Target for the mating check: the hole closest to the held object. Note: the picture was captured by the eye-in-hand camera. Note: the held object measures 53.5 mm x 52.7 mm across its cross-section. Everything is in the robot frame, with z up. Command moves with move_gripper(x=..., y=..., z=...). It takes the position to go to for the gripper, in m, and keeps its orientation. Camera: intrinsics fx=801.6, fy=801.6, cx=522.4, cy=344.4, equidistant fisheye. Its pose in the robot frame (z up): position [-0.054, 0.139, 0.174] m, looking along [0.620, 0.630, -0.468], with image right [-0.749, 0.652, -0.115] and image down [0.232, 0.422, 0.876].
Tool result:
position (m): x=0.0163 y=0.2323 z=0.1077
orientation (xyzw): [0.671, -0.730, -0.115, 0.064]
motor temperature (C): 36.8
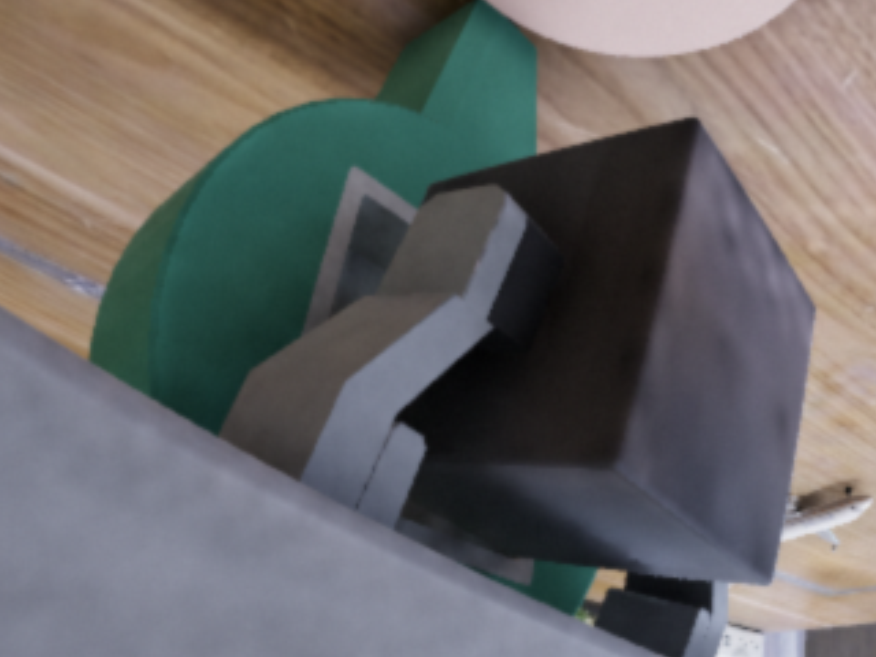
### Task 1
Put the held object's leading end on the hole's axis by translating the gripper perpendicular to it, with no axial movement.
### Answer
move_gripper(x=0.0163, y=0.2322, z=0.1067)
